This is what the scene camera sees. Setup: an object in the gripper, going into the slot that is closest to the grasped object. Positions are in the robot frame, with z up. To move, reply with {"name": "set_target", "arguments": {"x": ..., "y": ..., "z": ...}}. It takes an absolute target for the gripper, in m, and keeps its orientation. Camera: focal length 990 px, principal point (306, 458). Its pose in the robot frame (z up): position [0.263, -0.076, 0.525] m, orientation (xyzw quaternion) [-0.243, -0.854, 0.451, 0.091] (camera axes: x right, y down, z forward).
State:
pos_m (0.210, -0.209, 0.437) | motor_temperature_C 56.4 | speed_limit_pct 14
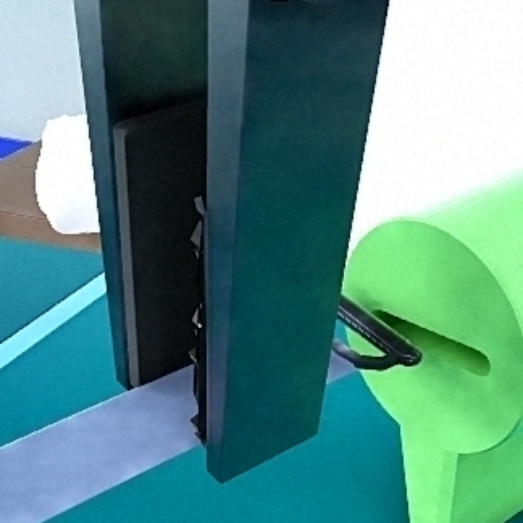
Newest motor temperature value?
56.4 C
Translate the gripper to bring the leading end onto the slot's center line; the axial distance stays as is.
{"name": "set_target", "arguments": {"x": 0.208, "y": -0.199, "z": 0.435}}
